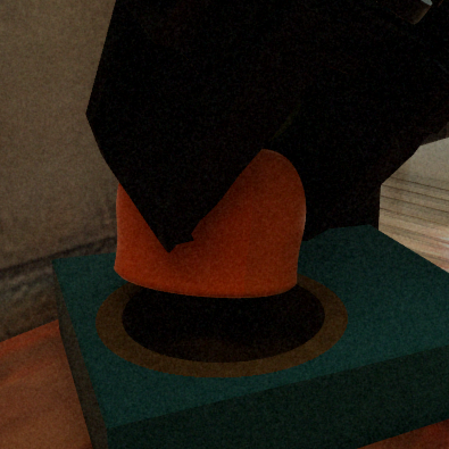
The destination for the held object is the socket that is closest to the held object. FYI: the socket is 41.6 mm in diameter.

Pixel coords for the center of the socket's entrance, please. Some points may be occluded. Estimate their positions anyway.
(226, 309)

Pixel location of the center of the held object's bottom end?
(208, 276)

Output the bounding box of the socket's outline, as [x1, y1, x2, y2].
[122, 270, 324, 362]

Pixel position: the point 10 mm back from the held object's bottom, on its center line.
(212, 228)

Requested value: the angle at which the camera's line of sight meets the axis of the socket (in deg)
63 deg

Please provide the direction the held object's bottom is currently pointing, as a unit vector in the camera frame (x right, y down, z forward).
[-0.13, 0.98, 0.18]

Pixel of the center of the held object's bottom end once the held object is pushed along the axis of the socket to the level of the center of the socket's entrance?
(208, 306)

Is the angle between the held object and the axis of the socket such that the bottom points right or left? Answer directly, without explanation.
Left

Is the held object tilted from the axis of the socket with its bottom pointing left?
Yes

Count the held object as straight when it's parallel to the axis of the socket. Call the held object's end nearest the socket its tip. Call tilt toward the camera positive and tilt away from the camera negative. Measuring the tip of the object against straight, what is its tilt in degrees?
+12°

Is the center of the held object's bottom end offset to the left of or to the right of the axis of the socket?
Left

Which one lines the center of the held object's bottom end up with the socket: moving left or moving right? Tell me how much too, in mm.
Right, 3.7 mm

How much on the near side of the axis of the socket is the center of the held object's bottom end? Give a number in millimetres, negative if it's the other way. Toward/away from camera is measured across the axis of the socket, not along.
-1.9
